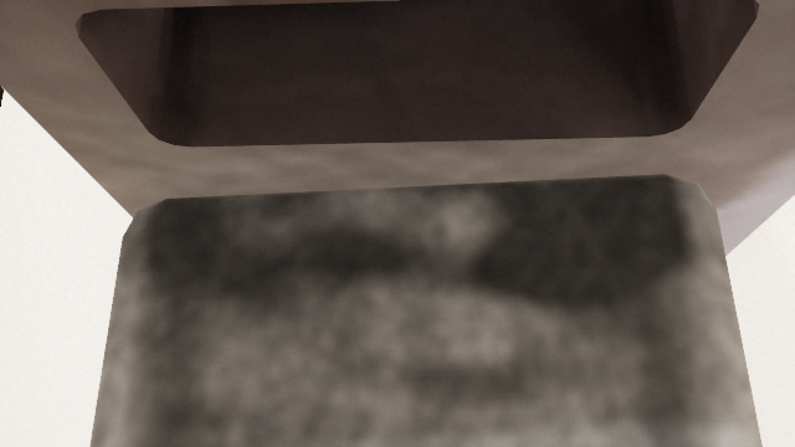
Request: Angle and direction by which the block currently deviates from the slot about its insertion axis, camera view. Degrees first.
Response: 3° counterclockwise

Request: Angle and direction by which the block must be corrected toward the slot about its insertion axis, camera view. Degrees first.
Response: 3° clockwise

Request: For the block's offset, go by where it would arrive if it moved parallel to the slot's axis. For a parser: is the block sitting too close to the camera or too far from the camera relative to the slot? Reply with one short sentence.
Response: It is too far from the camera.

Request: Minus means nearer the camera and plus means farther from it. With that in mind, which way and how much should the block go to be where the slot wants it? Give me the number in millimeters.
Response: -11.5 mm

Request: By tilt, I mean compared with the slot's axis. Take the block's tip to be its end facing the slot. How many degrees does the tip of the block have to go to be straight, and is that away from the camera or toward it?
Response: 3°, toward the camera

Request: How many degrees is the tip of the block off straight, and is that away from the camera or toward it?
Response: 3°, away from the camera
